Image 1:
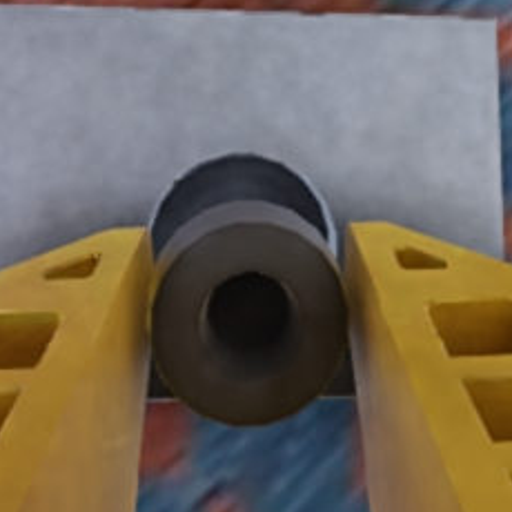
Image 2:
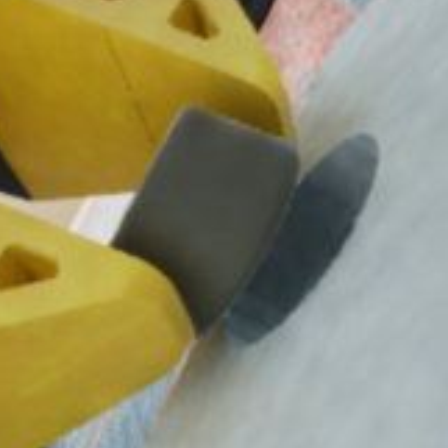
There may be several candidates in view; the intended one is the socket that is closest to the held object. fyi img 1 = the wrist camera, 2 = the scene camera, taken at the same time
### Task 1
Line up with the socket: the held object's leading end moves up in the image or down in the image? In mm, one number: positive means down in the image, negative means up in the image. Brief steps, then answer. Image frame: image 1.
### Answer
Leading end at (246, 297), socket at (241, 249)
Gap along the axis ≈ 3.0 mm
Pushed straight in, it lands at (245, 293)
Its miss has a component of 44.1 px down in the image
Scale that way ≈ 7.61 px/mm
Offset = 44.1 / 7.61 = 5.8 mm
Final answer: -5.8
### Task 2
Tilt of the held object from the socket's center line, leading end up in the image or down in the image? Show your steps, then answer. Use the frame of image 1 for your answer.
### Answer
Leading end at (246, 297)
10 mm back along its center line: (249, 317)
If it were straight, that would be at (248, 311)
The difference has a component of 6.4 px down in the image
At about 8.76 px/mm, that's 6.4 / 8.76 = 0.7 mm
Its back end leans asin(0.7 / 10) = 4° that way, so its leading end points up in the image
Final answer: Up
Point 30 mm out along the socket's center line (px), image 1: (248, 280)
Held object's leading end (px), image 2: (244, 247)
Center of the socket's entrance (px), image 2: (294, 241)
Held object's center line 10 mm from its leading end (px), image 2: (167, 207)
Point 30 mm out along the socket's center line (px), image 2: (53, 101)
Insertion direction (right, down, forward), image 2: [0.87, 0.50, 0.03]
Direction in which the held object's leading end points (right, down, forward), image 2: [0.88, 0.46, -0.04]
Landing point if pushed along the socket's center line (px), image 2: (266, 260)
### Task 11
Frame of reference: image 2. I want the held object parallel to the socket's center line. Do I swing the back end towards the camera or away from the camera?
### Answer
Towards
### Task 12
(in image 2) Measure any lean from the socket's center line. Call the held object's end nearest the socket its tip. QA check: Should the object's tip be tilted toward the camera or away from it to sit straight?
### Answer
The tip should be tilted 3° away from the camera.
